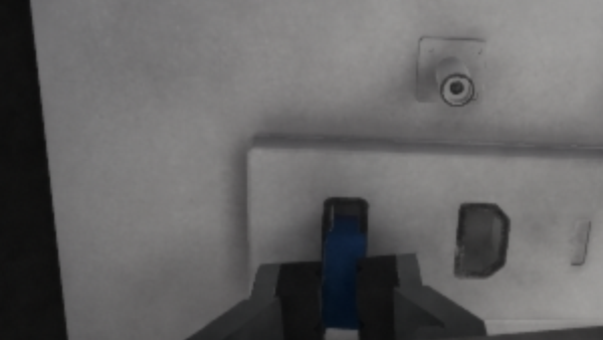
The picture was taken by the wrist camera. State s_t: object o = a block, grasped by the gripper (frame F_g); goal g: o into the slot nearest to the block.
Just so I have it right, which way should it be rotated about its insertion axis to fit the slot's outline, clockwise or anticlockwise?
Anticlockwise
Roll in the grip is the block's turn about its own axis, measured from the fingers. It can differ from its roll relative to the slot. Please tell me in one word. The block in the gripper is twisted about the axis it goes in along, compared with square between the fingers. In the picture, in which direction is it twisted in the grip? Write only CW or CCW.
CW
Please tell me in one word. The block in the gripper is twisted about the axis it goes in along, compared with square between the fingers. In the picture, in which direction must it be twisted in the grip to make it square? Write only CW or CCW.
CCW
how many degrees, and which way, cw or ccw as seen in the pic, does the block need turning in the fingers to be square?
9° ccw
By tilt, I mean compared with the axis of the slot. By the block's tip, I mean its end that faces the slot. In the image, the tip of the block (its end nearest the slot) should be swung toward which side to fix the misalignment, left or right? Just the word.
right
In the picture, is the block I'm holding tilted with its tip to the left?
Yes
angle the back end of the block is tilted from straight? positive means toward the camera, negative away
-5°
